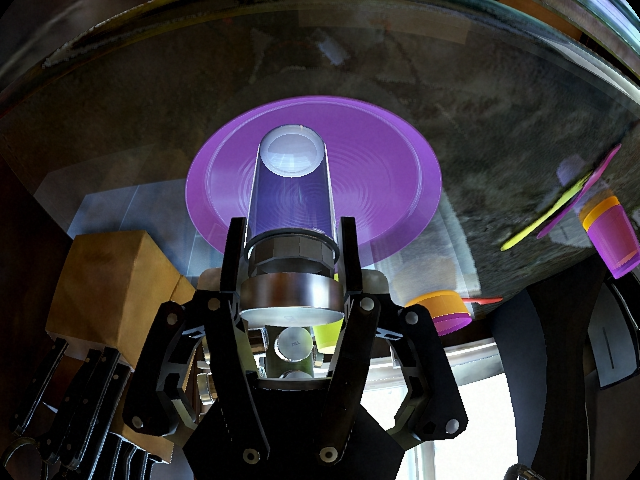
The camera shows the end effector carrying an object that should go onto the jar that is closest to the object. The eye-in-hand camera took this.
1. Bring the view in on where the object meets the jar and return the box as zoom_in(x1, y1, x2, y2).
zoom_in(200, 210, 350, 360)
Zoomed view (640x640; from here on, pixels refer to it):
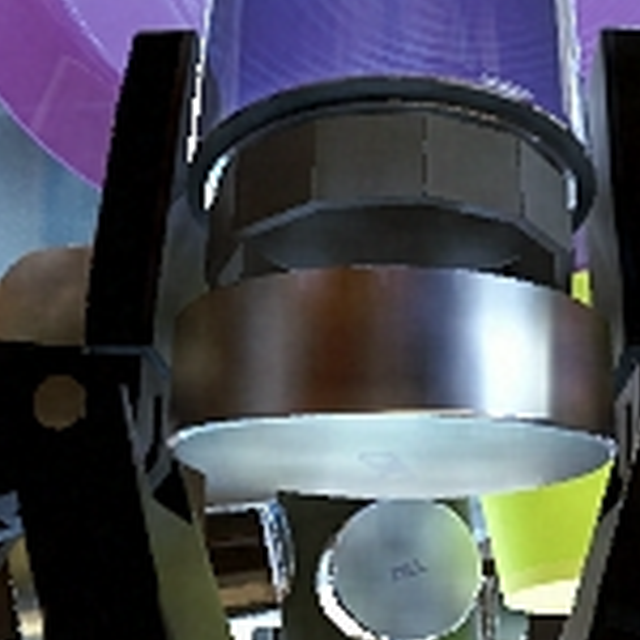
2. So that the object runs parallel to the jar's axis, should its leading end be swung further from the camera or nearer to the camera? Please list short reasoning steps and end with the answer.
Leading end at [392, 341]
10 mm back along its center line: [392, 439]
If it were straight, that would be at [394, 436]
The difference has a component of 4.0 px further from the camera
At about 3.34 px/mm, that's 4.0 / 3.34 = 1.2 mm
Its back end leans asin(1.2 / 10) = 7° that way, so its leading end points nearer to the camera
Final answer: further
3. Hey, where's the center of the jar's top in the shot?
[391, 290]
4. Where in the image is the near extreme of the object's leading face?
[390, 264]
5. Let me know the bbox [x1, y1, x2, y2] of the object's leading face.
[175, 265, 611, 394]
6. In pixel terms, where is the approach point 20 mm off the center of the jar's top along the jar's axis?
[395, 481]
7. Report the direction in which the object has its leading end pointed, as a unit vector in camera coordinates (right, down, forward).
[-0.03, -0.89, 0.46]
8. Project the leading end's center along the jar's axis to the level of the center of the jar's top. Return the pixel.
[392, 297]
